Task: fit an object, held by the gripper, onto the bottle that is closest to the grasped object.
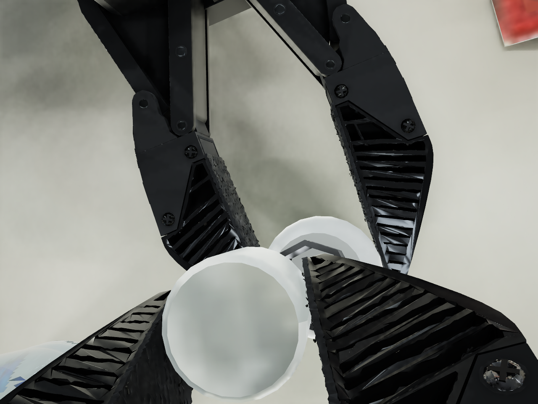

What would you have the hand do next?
Tilt the object's back end 3° left and 4° up in the image, pivoting on its leading end. Move the object 12 mm right and 4 mm up in the image. Then guide it straight on.
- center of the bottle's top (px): [308, 284]
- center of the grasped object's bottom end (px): [253, 305]
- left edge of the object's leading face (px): [195, 305]
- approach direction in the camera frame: [0.18, 0.10, 0.98]
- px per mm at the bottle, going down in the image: 4.2
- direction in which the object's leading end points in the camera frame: [0.12, 0.04, 0.99]
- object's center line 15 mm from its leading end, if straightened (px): [238, 312]
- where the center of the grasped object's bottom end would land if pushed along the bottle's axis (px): [260, 302]
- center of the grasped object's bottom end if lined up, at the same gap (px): [304, 286]
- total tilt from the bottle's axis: 5°
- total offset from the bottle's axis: 13 mm
